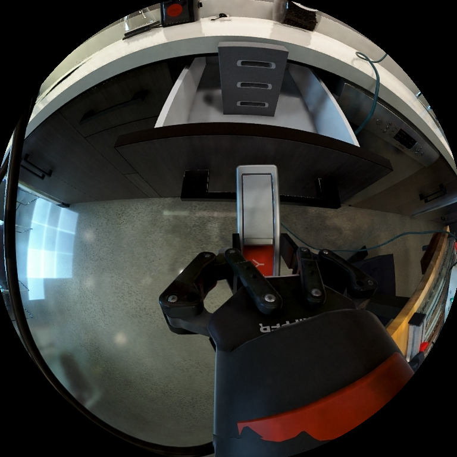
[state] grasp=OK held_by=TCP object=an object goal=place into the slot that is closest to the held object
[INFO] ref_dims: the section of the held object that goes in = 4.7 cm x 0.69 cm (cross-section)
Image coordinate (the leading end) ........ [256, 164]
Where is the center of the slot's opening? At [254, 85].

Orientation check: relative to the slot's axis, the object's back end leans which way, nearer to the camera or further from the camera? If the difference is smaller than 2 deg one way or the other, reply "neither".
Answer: further

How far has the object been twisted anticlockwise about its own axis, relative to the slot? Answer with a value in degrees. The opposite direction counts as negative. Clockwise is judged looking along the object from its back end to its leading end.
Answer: +7

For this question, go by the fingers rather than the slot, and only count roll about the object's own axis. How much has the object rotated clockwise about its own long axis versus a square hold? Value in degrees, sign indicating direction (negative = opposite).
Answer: -9
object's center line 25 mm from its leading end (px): [257, 185]
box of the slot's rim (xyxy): [240, 82, 268, 88]
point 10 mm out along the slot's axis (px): [255, 87]

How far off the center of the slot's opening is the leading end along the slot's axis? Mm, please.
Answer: Hard to tell from this far: probably 165 to 198 mm. A closer look would settle it.
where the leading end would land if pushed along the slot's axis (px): [248, 86]
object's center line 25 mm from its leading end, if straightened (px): [257, 184]
